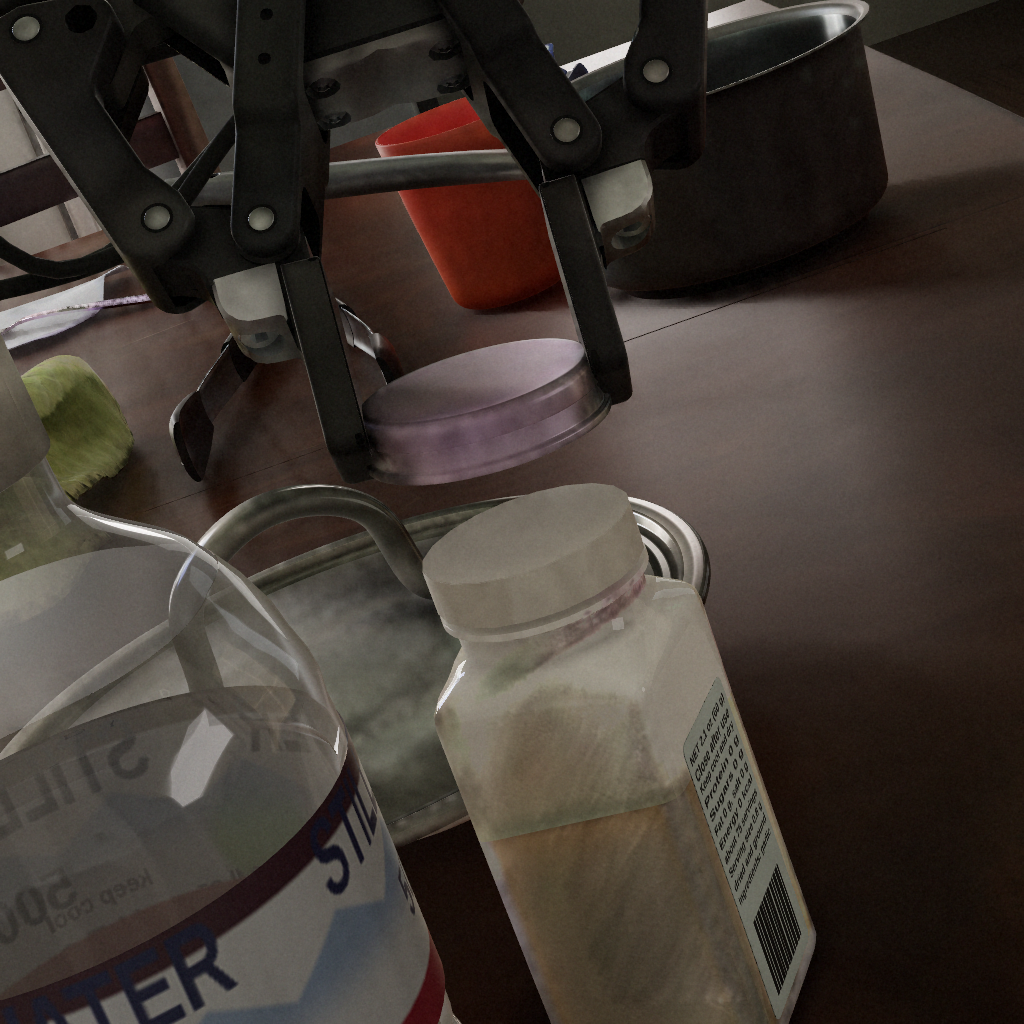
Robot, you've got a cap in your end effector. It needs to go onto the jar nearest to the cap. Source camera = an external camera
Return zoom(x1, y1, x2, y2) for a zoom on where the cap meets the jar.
zoom(260, 320, 670, 730)
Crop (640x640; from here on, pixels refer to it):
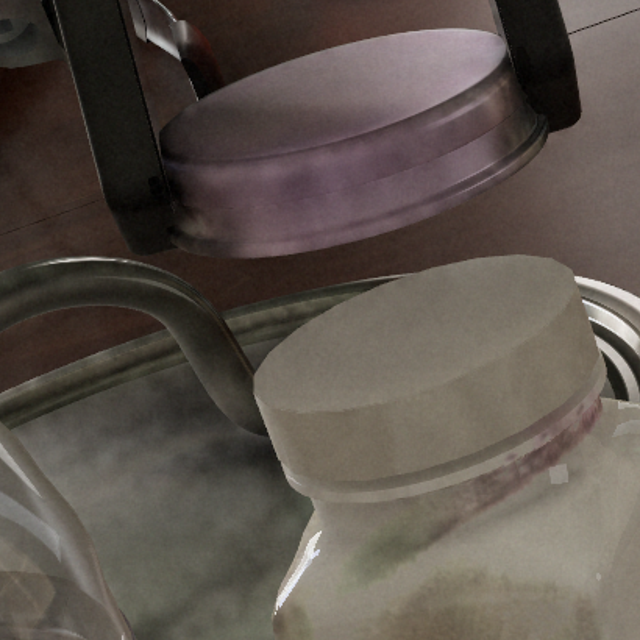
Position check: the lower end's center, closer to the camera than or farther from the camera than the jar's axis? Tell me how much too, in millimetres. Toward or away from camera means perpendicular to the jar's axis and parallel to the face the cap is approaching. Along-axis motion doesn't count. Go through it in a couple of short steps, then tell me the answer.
Lower end at (358, 182), jar at (413, 330)
Gap along the axis ≈ 17.4 mm
Pushed straight on, it lands at (407, 319)
Its miss has a component of 12.8 px farther from the camera
Scale that way ≈ 2.93 px/mm
Offset = 12.8 / 2.93 = 4.4 mm
Final answer: 4.4 mm farther
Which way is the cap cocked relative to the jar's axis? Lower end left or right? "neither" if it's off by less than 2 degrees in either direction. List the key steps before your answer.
Lower end at (358, 182)
10 mm back along its center line: (333, 100)
If it were straight, that would be at (329, 101)
The difference has a component of 4.8 px right
At about 8.95 px/mm, that's 4.8 / 8.95 = 0.5 mm
Its top leans asin(0.5 / 10) = 3° that way, so its lower end points left
Final answer: Left
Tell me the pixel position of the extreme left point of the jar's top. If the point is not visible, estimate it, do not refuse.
(252, 388)
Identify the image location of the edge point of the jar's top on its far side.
(394, 279)
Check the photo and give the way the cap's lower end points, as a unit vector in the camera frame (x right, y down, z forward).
[0.27, 0.91, 0.32]
